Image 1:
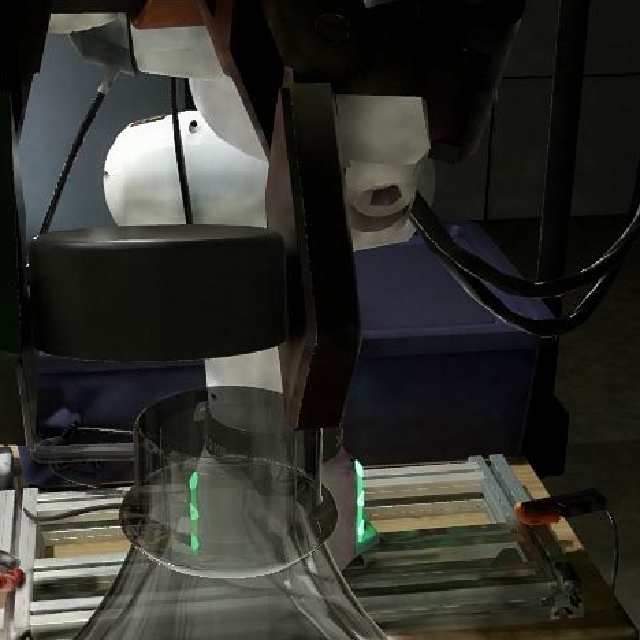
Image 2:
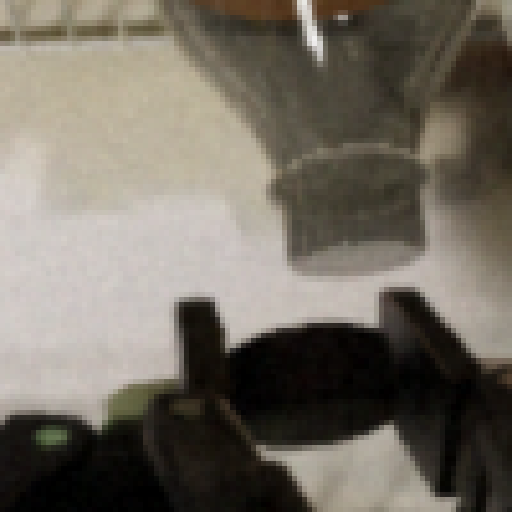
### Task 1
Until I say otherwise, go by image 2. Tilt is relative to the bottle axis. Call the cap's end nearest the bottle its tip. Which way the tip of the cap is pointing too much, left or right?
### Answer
It points too much to the left.
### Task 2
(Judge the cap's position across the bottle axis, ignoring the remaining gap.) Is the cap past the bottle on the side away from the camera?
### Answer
Yes
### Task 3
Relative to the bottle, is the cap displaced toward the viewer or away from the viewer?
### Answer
Away from the viewer
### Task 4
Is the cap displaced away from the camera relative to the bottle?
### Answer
Yes
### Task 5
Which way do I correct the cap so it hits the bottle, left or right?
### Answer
right
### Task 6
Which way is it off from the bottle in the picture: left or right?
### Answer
Left
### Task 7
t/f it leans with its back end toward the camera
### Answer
true
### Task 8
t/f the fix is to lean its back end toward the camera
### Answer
false
